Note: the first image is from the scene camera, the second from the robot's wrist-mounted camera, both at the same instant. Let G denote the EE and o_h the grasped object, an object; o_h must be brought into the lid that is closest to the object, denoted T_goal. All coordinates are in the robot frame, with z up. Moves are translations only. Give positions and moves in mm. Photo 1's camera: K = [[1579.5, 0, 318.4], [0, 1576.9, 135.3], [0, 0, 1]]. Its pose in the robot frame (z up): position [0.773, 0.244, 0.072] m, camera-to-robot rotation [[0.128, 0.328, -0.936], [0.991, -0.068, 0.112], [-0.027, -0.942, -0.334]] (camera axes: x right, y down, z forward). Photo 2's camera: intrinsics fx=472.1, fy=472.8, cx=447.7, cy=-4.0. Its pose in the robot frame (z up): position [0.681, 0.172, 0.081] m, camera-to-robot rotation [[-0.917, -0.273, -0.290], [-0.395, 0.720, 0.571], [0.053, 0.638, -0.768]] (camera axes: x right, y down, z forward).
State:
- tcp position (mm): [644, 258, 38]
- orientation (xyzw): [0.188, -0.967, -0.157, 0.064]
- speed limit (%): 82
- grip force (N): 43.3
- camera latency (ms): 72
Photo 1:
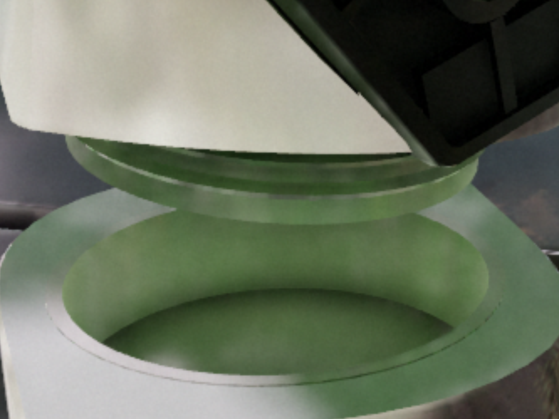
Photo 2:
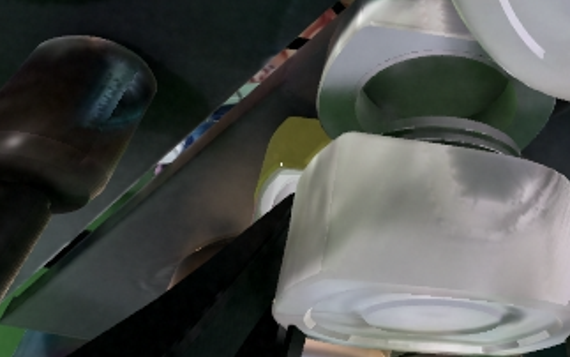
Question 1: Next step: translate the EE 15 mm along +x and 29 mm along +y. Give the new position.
[659, 287, 38]
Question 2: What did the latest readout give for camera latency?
72 ms
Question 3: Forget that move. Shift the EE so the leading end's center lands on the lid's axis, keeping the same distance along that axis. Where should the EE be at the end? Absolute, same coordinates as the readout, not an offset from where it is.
[644, 258, 38]
